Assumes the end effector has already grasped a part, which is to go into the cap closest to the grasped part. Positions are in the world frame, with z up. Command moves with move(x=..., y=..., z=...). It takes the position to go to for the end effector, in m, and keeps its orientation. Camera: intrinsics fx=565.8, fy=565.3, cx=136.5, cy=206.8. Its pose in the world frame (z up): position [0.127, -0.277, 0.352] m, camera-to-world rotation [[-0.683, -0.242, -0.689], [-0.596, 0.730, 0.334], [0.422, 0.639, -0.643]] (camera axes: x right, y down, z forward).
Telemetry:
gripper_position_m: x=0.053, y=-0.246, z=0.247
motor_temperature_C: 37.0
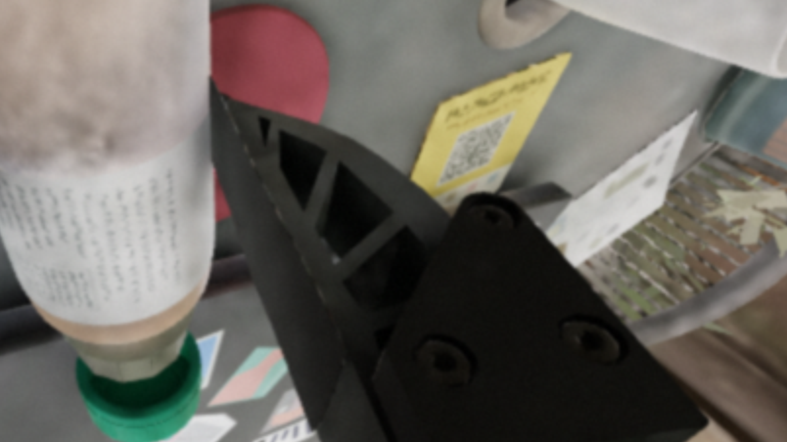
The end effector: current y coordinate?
-0.246
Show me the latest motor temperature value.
37.0 C
